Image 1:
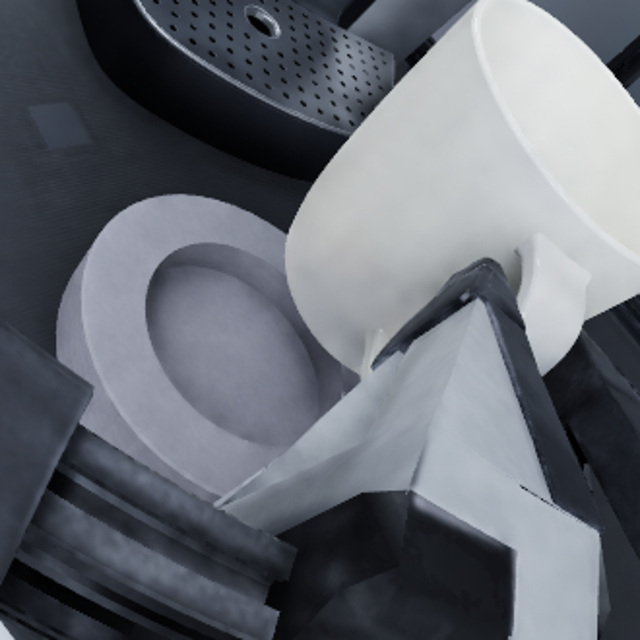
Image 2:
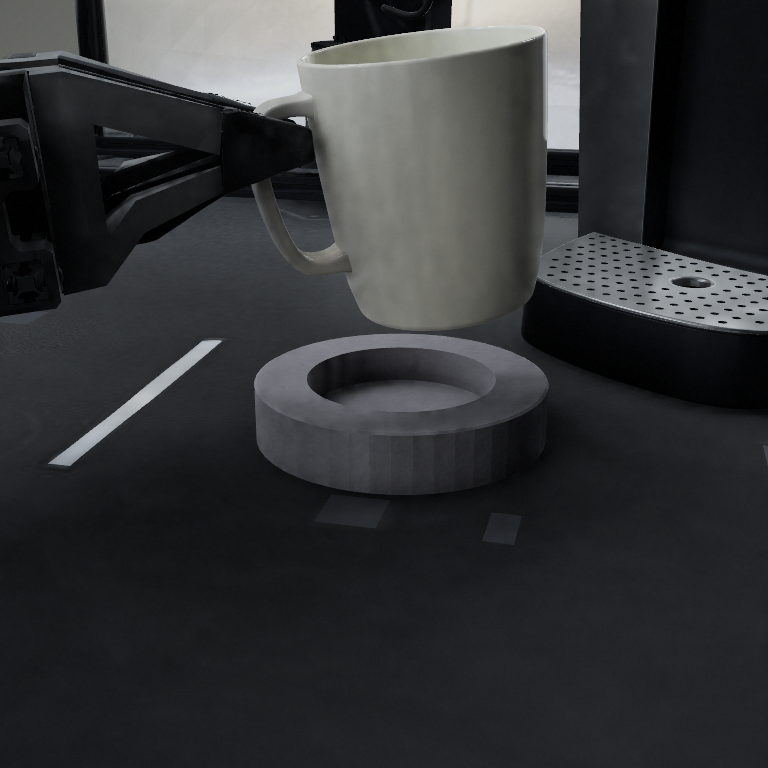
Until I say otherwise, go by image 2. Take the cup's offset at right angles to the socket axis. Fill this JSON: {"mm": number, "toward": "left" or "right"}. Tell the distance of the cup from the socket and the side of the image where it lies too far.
{"mm": 15.9, "toward": "right"}
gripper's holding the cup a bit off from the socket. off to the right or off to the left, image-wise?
to the right
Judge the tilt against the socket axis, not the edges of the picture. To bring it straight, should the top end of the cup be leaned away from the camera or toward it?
Lean it 3 degrees away from the camera.
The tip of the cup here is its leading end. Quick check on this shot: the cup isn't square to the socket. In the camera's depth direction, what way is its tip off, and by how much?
Away from the camera, 3°
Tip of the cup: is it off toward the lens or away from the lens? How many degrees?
Away from the lens, 3°
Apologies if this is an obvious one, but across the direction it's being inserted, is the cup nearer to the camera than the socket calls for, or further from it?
nearer
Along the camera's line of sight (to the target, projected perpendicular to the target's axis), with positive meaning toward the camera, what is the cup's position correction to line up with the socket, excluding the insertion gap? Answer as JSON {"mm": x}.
{"mm": -14.0}
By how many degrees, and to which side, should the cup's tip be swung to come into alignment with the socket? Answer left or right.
7 degrees, left
